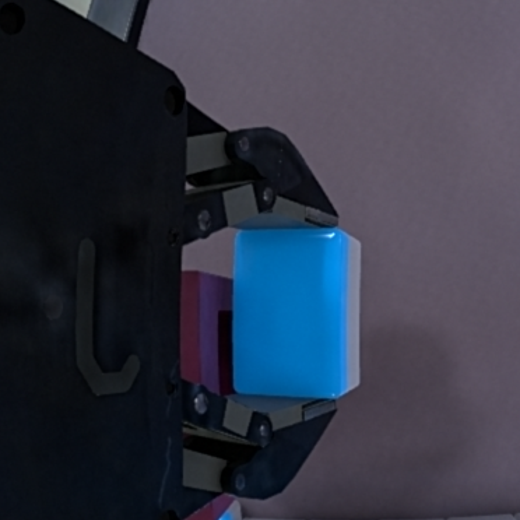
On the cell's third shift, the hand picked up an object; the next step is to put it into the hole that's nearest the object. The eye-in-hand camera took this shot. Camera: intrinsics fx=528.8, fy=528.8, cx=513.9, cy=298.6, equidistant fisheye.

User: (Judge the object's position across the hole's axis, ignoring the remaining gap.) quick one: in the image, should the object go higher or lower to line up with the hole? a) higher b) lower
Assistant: b
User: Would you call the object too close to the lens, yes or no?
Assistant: Yes
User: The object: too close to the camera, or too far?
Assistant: Too close
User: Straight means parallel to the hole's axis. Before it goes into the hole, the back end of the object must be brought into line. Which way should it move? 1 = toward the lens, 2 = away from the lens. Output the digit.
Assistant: 2
